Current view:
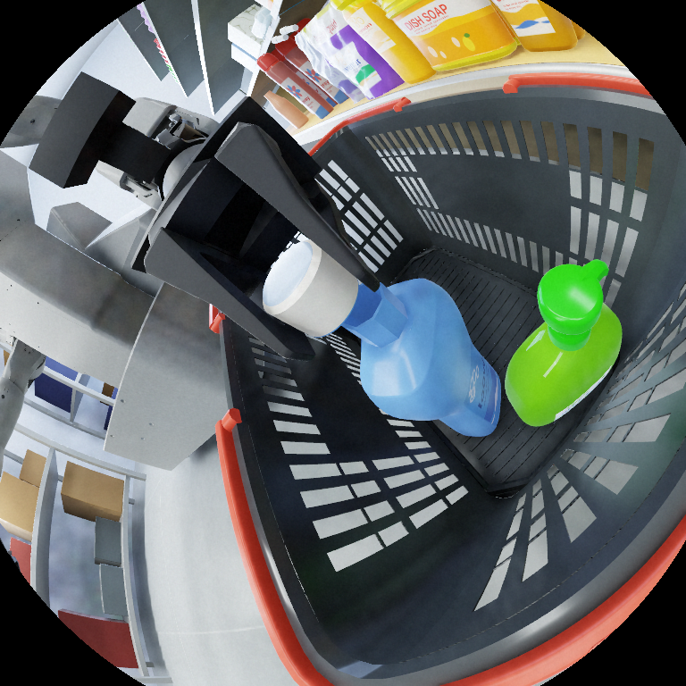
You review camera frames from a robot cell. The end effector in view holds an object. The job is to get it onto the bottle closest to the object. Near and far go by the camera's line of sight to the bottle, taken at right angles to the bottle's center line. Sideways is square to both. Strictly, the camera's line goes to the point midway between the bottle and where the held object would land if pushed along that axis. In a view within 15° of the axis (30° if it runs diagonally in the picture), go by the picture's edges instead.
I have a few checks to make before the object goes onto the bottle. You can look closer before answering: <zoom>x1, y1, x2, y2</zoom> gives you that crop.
<zoom>280, 190, 470, 380</zoom>
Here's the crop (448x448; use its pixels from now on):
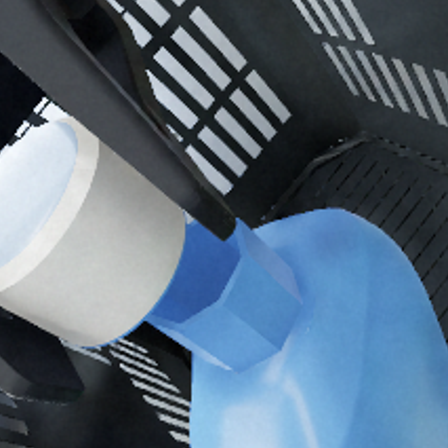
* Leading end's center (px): (115, 262)
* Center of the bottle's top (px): (191, 269)
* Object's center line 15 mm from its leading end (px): (47, 217)
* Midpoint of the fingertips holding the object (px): (133, 310)
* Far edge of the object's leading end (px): (77, 232)
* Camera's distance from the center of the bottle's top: 11.3 cm
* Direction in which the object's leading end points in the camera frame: [0.64, 0.36, 0.68]
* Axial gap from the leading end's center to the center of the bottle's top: 13.9 mm
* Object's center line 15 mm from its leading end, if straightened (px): (45, 214)
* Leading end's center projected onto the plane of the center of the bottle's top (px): (170, 302)
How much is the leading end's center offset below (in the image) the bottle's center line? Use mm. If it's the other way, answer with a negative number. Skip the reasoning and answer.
6.8
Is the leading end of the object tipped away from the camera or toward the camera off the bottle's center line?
Away
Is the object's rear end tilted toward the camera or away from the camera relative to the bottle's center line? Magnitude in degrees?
4° toward
